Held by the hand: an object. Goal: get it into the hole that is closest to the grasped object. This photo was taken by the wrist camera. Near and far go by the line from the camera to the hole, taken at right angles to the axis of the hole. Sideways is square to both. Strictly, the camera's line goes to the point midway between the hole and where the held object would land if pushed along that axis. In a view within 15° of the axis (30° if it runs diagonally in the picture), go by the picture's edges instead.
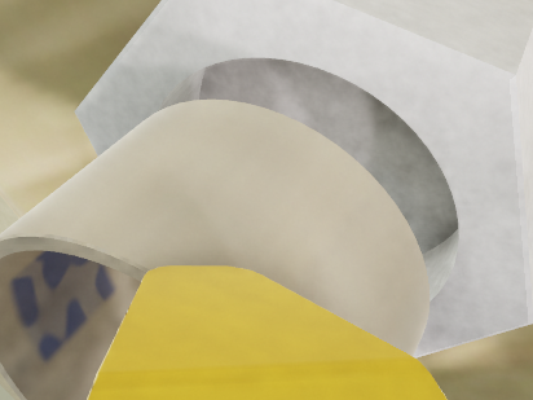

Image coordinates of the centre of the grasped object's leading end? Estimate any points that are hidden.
[259, 261]
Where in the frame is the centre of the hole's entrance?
[291, 213]
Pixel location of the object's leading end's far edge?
[208, 340]
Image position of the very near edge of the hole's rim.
[368, 92]
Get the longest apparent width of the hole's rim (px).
335 px
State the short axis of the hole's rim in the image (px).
239 px
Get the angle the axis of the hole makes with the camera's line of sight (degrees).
45.7 deg
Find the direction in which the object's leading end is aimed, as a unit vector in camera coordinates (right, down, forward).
[0.46, -0.60, 0.65]
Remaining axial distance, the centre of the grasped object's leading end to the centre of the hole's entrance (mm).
19.1 mm
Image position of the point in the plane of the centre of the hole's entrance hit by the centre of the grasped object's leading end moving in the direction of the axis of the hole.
[290, 212]
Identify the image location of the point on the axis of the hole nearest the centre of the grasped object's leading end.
[260, 262]
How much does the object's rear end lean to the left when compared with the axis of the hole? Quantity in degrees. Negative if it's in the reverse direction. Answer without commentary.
4.1
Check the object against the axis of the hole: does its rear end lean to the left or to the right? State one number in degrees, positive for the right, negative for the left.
-4.1
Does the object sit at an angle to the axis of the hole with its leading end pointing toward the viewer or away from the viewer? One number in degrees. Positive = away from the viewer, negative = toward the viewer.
1.1
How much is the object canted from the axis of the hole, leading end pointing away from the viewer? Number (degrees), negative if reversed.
1.1
